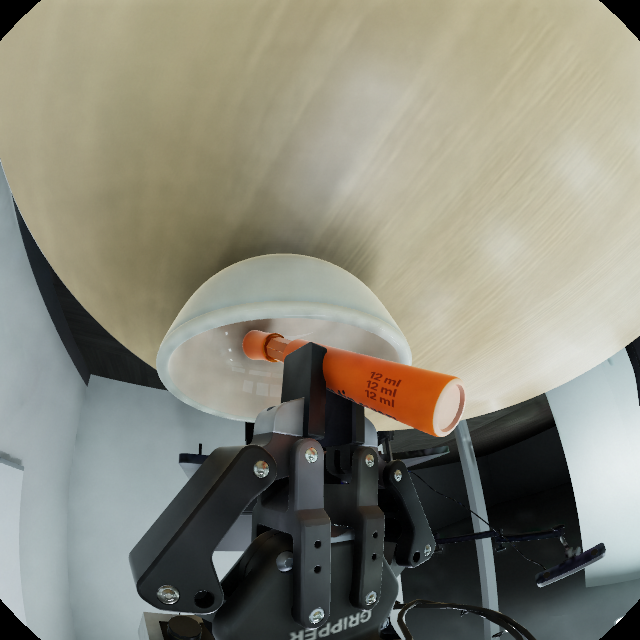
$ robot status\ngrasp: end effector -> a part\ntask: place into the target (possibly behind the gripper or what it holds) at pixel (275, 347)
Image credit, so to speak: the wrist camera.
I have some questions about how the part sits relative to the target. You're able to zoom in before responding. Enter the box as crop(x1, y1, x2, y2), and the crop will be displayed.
crop(210, 290, 310, 390)
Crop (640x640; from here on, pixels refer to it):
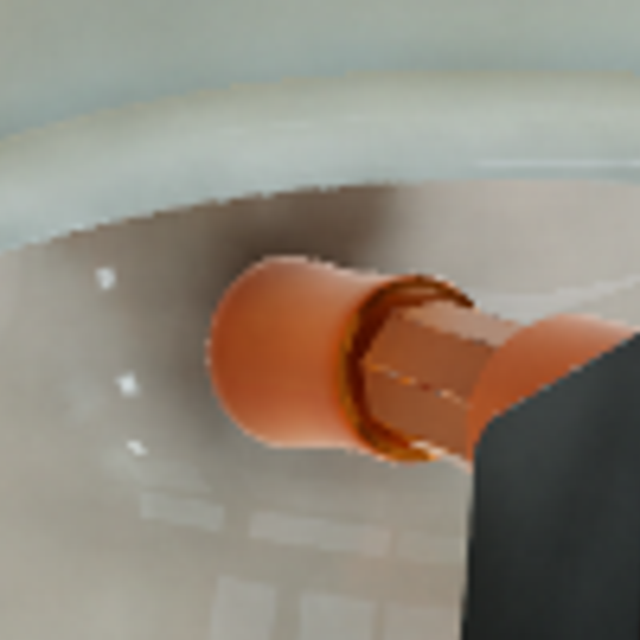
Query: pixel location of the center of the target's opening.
(417, 369)
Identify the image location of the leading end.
(427, 373)
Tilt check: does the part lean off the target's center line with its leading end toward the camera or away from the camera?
away
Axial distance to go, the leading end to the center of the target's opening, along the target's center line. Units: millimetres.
1.8 mm
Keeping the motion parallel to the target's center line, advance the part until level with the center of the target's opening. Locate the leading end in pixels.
(417, 371)
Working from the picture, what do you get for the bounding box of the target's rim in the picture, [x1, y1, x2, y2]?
[346, 289, 484, 448]
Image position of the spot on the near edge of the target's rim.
(346, 359)
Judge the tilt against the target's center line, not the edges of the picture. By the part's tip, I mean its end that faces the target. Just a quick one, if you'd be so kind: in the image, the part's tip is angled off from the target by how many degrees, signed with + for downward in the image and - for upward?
-6°
